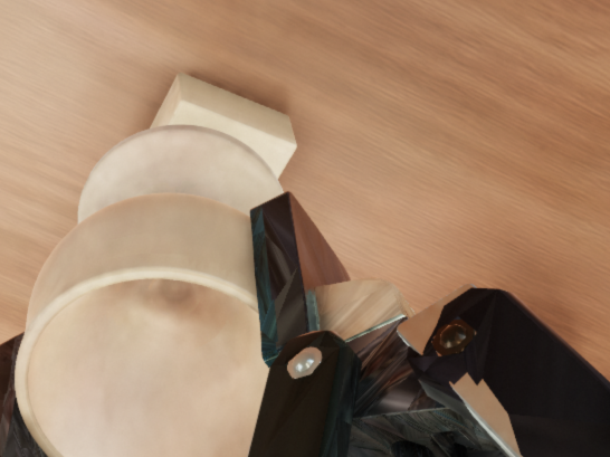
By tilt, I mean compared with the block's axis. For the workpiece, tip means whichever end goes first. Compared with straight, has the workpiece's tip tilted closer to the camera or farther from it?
Farther from the camera.
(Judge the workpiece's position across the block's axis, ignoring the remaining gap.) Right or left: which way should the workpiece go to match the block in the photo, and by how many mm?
Right, 7.0 mm
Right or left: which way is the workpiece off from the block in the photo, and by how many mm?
Left, 7.0 mm
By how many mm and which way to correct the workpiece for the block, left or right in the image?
7.0 mm right
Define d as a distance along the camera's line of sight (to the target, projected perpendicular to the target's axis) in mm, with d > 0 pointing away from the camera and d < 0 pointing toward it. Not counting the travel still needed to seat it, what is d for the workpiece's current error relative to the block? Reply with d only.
-9.7
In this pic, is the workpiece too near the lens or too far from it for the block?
Too near
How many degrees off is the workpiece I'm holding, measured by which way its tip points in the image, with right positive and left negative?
5°
